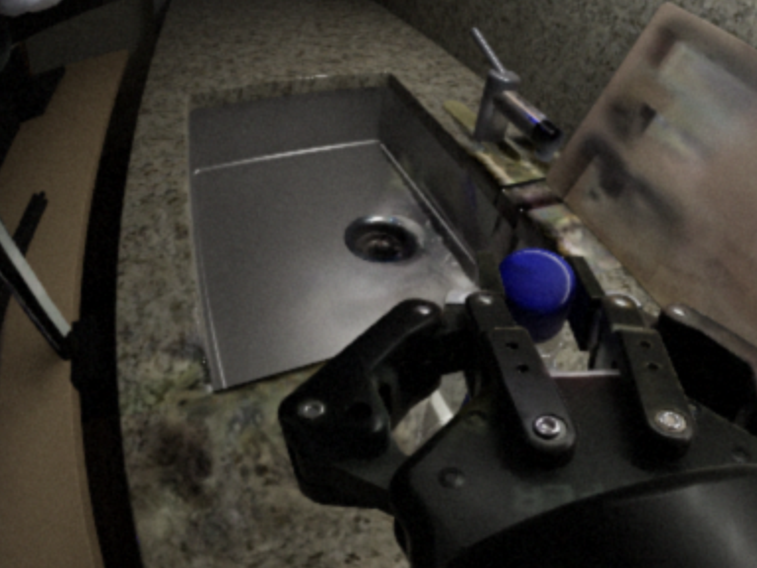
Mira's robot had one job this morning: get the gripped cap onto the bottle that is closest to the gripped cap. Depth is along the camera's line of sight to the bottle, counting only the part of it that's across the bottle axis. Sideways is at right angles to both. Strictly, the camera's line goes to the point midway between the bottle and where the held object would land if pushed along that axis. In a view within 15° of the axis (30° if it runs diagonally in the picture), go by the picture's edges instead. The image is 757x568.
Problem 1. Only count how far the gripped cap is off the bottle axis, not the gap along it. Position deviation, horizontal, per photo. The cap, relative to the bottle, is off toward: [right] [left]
Left
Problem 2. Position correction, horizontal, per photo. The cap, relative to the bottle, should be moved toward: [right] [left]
Right
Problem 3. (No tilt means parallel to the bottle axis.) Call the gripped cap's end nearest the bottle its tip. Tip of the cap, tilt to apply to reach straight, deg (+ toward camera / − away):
12°
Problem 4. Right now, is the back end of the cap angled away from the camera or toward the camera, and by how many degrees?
Toward the camera, 12 degrees
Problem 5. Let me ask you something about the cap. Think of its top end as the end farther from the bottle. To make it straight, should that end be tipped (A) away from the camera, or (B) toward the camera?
A
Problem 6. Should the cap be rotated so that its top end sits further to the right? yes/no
yes
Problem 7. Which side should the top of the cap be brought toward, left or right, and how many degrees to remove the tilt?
Right, 6°
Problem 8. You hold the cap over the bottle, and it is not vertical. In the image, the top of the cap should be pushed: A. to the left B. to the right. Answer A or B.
B
